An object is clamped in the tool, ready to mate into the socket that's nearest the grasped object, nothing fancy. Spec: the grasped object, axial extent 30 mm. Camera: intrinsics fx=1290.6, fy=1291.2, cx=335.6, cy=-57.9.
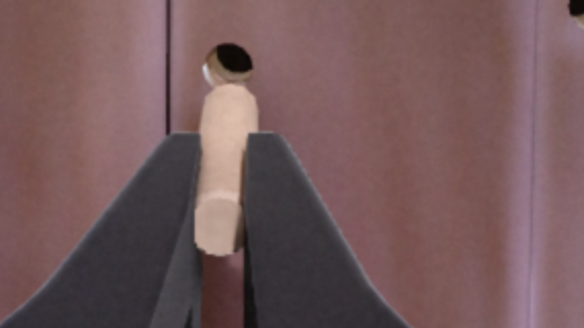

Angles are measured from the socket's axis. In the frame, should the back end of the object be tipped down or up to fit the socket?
up

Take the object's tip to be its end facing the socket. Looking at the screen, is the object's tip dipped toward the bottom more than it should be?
No

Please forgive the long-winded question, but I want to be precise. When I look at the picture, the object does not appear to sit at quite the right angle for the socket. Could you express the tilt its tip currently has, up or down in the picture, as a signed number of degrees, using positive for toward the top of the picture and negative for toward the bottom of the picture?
+6°

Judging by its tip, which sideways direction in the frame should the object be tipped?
Right

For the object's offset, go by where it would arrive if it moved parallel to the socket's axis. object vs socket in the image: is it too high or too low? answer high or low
low

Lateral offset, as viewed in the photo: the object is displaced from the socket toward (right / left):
Right
